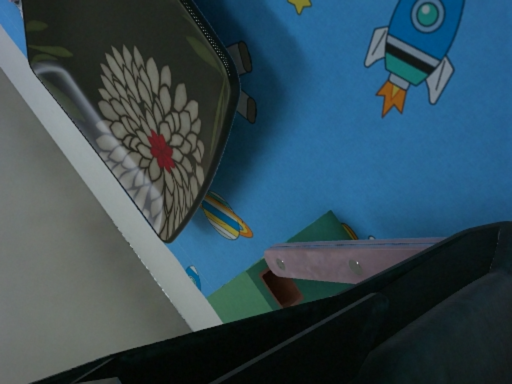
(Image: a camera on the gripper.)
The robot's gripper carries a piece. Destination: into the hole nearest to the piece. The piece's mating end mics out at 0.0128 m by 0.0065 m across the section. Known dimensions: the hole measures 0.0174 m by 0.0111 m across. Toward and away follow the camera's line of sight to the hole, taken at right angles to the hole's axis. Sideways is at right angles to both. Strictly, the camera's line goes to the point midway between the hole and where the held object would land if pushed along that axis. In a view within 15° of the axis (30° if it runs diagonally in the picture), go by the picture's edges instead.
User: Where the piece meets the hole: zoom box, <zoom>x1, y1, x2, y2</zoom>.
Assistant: <zoom>200, 200, 340, 340</zoom>
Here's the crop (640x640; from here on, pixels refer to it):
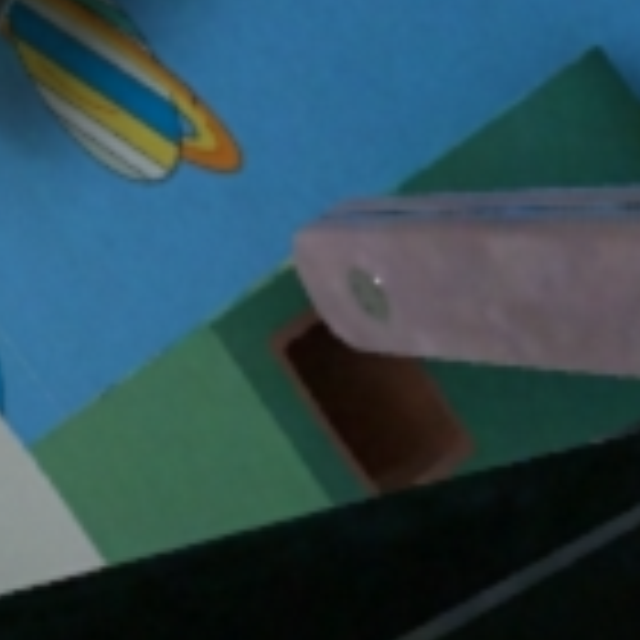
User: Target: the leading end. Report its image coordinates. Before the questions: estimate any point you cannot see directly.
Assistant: (329, 274)
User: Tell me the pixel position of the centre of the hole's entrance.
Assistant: (373, 395)
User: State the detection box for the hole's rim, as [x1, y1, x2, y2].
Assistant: [278, 289, 465, 505]
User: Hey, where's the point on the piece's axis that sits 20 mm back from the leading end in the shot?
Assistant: (445, 276)
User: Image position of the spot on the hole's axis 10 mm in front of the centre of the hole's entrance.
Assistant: (420, 371)
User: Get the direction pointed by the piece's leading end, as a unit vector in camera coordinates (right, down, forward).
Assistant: [-0.45, 0.12, 0.89]
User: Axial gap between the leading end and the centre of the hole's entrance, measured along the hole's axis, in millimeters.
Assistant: 8.9 mm
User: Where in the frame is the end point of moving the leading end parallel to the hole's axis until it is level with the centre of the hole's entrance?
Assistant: (291, 299)
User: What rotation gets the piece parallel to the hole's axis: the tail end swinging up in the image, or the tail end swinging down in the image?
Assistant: up
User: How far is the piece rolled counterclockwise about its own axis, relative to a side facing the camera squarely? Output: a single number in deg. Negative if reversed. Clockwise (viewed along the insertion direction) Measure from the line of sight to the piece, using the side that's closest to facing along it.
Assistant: +32
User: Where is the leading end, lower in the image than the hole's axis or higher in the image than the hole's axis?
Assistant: higher
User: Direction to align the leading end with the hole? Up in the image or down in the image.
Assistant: down
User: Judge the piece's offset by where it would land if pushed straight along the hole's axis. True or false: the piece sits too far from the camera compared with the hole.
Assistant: False
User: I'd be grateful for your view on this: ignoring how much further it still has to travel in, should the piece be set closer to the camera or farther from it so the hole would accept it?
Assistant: farther
